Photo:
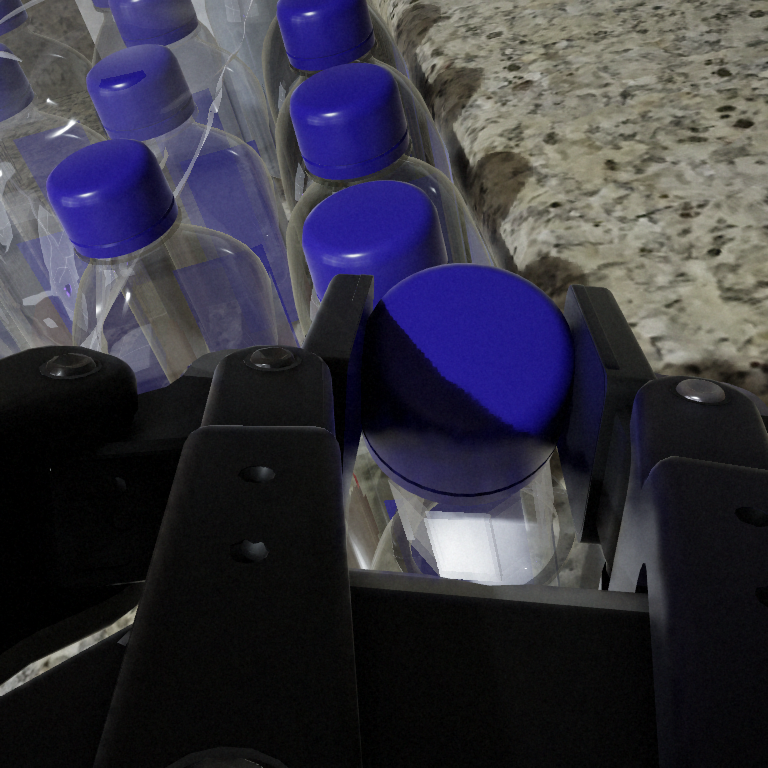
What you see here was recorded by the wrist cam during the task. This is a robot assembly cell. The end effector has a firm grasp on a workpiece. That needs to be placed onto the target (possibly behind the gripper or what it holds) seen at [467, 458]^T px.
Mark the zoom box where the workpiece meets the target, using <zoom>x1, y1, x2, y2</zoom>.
<zoom>300, 230, 620, 550</zoom>
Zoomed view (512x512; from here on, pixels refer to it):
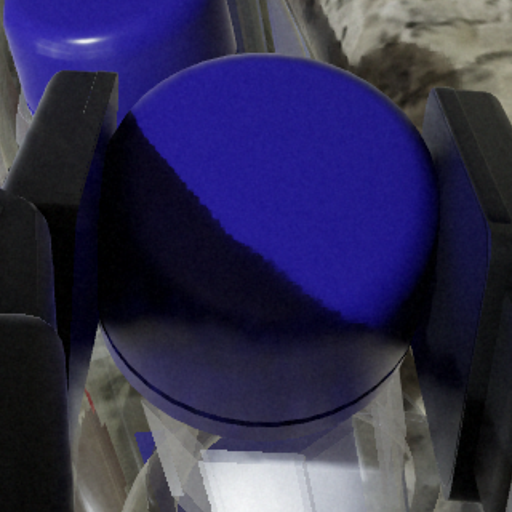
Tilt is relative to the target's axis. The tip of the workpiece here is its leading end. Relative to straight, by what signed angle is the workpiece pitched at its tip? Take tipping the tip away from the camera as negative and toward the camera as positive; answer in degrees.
-16°
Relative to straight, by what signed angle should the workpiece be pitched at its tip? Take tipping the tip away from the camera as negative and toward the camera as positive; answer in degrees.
+16°
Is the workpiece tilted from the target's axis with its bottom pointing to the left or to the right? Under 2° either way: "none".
left
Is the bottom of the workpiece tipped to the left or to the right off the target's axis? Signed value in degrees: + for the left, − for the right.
10
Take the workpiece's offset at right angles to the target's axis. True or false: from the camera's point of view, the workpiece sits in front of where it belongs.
False
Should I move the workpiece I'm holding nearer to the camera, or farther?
I should move it nearer.
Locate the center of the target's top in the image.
[267, 364]
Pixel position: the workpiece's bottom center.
[254, 293]
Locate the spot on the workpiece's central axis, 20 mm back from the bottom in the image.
[271, 175]
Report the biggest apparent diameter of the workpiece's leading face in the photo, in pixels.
321 px
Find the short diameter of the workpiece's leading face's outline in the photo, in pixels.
278 px
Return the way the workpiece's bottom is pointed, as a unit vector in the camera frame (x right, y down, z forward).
[0.01, 0.52, 0.85]
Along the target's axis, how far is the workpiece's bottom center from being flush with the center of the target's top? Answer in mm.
7.3 mm
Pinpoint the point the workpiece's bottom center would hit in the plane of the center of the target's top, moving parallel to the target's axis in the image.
[265, 343]
